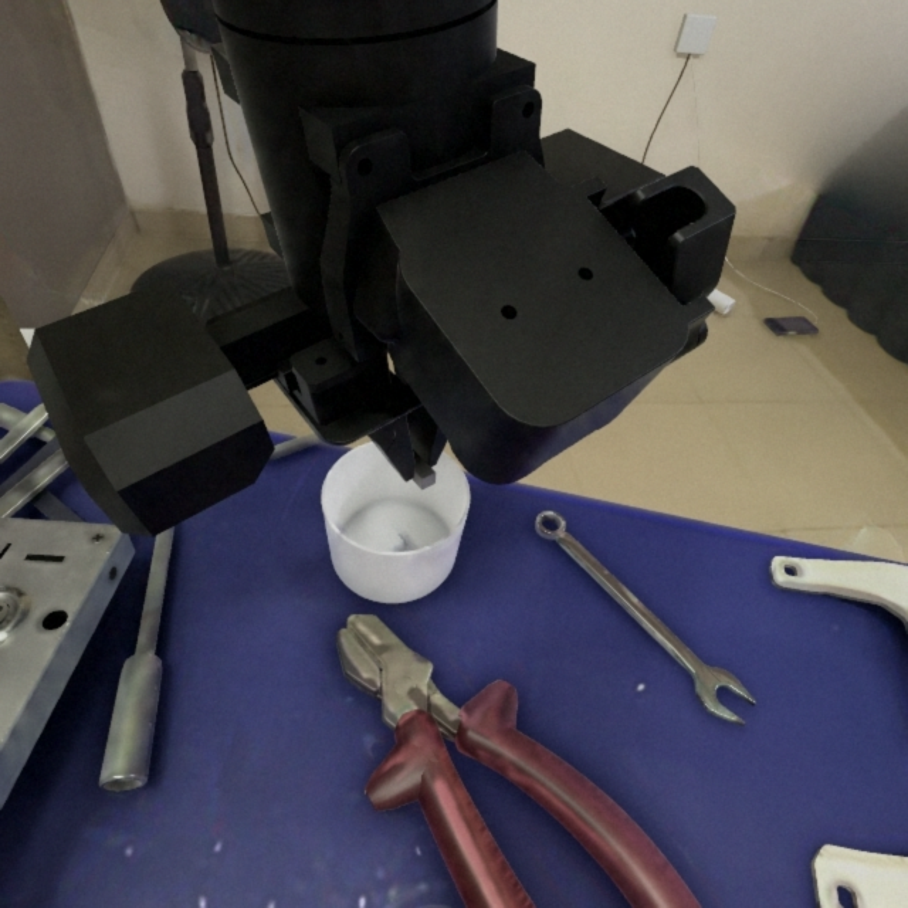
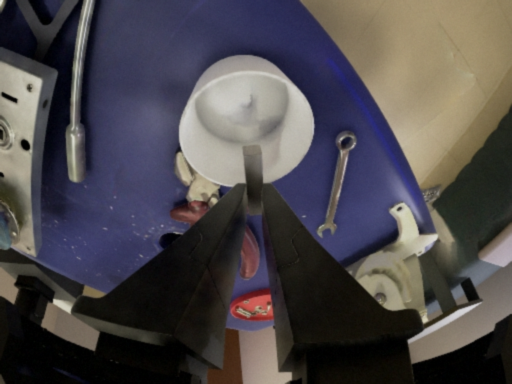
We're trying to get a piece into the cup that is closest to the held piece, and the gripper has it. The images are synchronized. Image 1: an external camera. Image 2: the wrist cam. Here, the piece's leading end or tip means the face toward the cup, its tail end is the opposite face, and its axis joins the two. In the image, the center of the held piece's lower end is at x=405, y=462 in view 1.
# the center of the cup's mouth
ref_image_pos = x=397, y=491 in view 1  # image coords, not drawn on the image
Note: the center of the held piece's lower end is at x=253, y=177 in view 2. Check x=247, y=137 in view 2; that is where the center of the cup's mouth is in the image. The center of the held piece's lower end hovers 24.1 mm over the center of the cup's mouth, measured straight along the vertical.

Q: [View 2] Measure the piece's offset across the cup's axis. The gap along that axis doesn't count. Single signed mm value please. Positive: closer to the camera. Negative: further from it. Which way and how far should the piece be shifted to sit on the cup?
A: 5.4
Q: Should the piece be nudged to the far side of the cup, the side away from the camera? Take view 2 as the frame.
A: No
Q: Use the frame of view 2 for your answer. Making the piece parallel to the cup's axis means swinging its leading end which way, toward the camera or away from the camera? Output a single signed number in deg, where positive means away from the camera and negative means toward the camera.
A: -1
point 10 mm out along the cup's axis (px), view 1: x=397, y=476
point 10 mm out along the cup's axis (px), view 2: x=249, y=148
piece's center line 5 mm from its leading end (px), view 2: x=254, y=185
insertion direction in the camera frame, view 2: [-0.10, -0.69, 0.72]
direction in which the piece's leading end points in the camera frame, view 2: [-0.11, -0.67, 0.73]
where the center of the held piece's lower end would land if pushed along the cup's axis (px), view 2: x=248, y=146
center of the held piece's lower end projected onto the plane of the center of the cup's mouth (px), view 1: x=404, y=499
